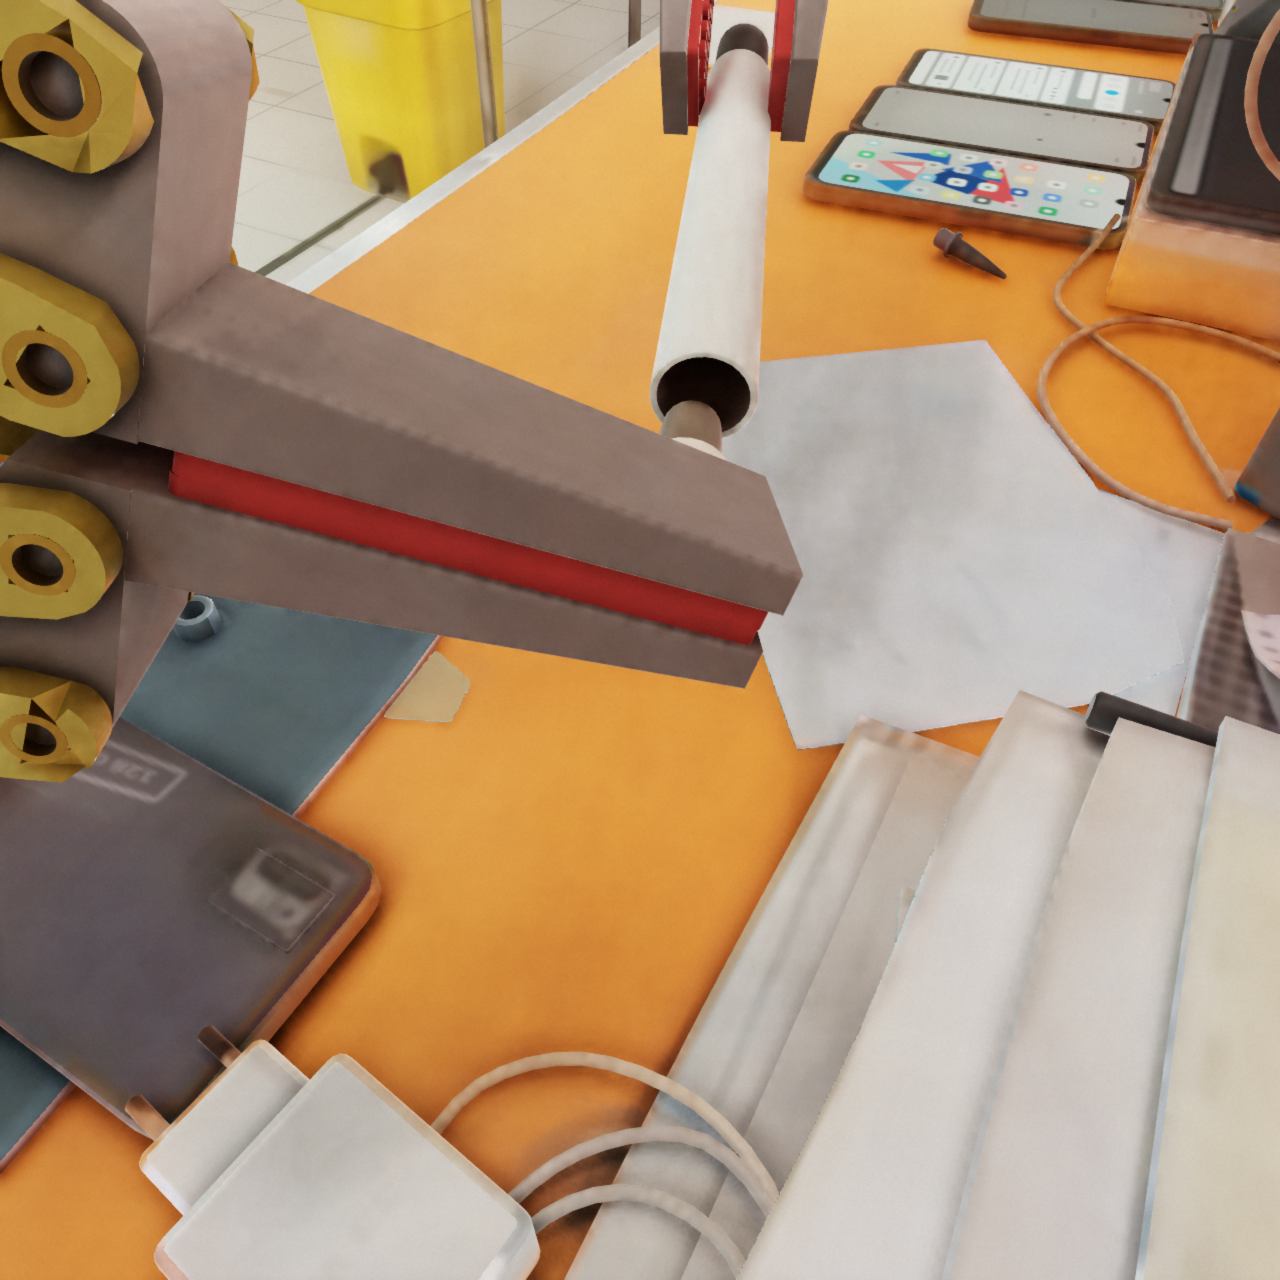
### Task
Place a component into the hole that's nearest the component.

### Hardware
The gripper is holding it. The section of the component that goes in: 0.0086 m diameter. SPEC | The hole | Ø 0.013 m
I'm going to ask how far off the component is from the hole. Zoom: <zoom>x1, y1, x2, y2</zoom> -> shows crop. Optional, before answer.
<zoom>590, 320, 810, 540</zoom>
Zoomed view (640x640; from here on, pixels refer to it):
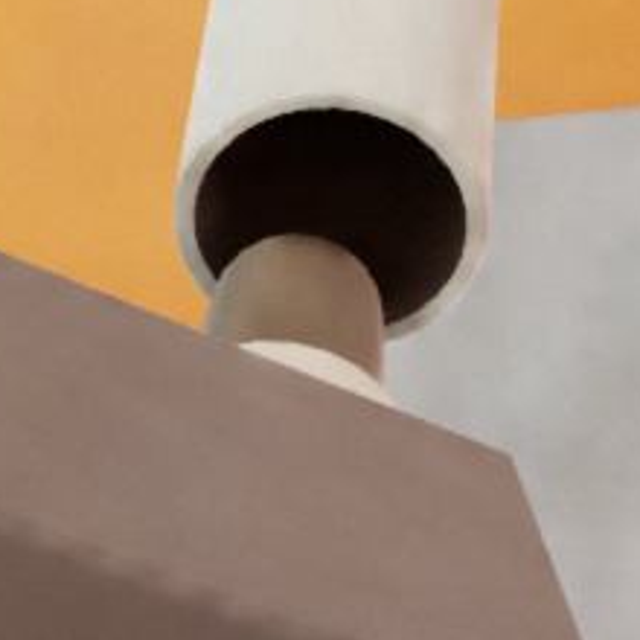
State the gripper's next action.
Tilt the component's rear end 16 degrees away from the camera, pivoting on its leading end. Shift the component 3.2 mm towards the camera. Then push it straight in.
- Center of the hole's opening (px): [329, 228]
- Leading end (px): [296, 312]
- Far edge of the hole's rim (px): [315, 338]
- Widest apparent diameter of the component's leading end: 174 px
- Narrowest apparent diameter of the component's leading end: 163 px
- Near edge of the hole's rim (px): [344, 110]
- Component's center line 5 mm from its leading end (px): [290, 352]
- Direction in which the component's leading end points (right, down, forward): [0.10, -0.55, 0.83]
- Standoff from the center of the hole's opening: 2.6 mm
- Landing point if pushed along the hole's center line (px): [300, 279]
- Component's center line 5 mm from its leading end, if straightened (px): [288, 379]
